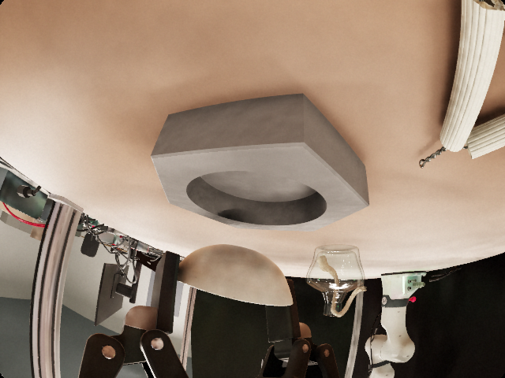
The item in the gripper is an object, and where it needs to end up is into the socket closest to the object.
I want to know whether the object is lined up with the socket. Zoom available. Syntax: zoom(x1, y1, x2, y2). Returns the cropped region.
zoom(100, 98, 380, 378)
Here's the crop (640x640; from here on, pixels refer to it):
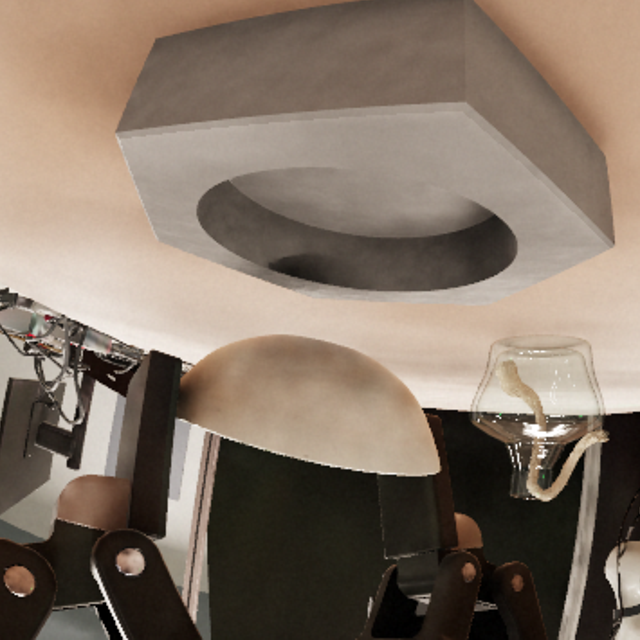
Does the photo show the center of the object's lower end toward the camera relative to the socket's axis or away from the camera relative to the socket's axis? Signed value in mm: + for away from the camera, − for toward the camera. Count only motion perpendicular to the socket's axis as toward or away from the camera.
27.6
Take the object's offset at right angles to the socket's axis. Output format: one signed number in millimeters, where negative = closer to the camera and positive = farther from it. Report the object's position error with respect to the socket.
27.6
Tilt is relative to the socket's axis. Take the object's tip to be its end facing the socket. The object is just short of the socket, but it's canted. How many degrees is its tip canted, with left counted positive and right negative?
-5°
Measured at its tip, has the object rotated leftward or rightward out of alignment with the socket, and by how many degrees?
Rightward, 5°
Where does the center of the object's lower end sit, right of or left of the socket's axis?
Left
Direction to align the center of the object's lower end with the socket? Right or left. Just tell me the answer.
Right
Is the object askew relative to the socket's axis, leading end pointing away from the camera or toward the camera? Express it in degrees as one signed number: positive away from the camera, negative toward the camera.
-1
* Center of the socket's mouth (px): (354, 247)
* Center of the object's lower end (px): (321, 344)
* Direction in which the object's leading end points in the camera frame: [0.21, -0.90, 0.39]
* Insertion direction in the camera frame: [0.13, -0.90, 0.41]
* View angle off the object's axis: 83°
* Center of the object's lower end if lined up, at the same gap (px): (343, 326)
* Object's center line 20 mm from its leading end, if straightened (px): (309, 425)
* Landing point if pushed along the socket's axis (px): (330, 281)
